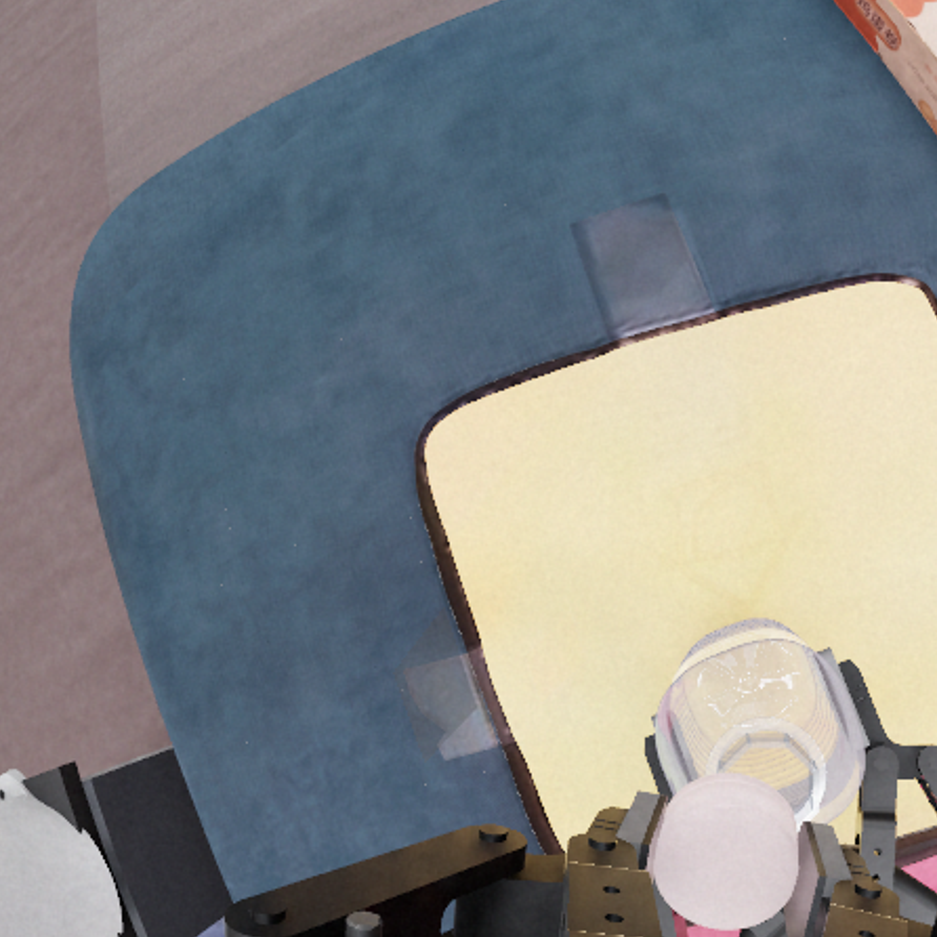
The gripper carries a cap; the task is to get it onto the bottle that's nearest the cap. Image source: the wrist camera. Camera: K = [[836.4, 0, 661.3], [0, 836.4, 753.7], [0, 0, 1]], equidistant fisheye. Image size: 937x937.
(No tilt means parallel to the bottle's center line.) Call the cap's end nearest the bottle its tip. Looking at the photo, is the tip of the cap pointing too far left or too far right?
It's pointing too far right.

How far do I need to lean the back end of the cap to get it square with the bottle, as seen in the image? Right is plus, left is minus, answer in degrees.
4°

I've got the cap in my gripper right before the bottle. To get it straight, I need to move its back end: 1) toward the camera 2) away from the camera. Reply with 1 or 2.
1

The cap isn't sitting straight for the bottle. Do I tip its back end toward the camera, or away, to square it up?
Toward

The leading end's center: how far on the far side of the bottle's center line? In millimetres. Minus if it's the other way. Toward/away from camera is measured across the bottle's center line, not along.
6.4

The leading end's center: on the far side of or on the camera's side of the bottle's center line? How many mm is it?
6.4 mm to the far side
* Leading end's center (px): (728, 835)
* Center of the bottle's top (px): (768, 792)
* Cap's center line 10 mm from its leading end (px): (726, 856)
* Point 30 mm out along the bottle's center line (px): (775, 830)
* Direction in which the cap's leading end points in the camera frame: [0.12, -0.38, 0.92]
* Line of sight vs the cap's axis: 28 deg
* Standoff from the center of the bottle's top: 10.5 mm
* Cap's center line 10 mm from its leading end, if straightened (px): (729, 848)
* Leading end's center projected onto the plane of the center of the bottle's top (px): (728, 821)
